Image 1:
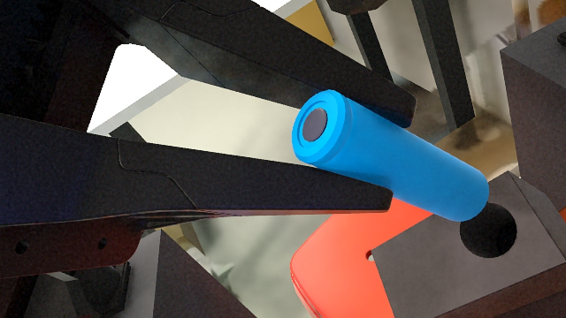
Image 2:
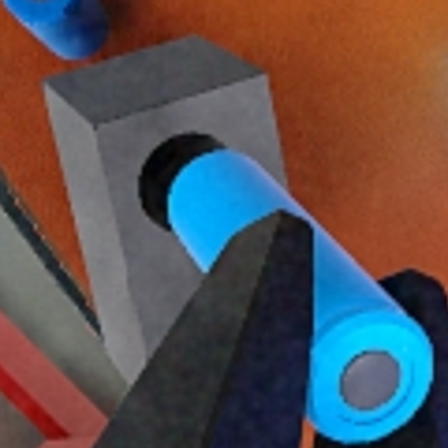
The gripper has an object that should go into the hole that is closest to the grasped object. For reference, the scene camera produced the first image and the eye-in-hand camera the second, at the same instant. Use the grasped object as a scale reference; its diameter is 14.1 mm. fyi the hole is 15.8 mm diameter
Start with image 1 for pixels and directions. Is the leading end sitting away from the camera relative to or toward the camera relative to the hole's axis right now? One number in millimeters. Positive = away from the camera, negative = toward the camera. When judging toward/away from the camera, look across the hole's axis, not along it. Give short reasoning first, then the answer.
Image 1: leading end at (462, 194), hole at (486, 229)
Image 2: leading end at (217, 198), hole at (188, 183)
Let g be the gap along the axis, d the offset away from image 1's camera, and s the offset downward in image 1
s ≈ -6.2 mm
In image 1 it looks 7.8 mm out along the axis: 0.41 g + 0.91 d + 0.05 s = 7.8
In image 2 it looks -0.9 mm across the axis (down is positive): 1.0 d - 0.04 s = -0.9
Solving: g = 22.3 mm, d = -1.1 mm
So: -1.1

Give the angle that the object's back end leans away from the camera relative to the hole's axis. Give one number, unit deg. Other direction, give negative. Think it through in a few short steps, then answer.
If it were straight, the object would be seen about 28° from end-on
It's seen about 33° from end-on
Its back end leans 33 - 28 = 5° away from the camera, so its leading end points toward the camera
So: 5

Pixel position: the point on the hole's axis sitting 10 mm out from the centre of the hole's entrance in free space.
(470, 223)

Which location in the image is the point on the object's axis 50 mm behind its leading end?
(313, 124)

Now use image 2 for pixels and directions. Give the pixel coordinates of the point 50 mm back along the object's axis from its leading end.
(371, 382)

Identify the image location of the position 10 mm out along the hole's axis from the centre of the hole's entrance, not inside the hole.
(211, 202)

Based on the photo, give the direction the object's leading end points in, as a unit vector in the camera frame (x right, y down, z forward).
[-0.31, -0.24, 0.92]

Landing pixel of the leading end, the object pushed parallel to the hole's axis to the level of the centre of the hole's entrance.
(163, 154)

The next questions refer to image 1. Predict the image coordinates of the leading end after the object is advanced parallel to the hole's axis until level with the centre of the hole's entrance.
(499, 211)

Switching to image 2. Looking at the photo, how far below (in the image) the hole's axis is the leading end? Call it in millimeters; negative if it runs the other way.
-4.9
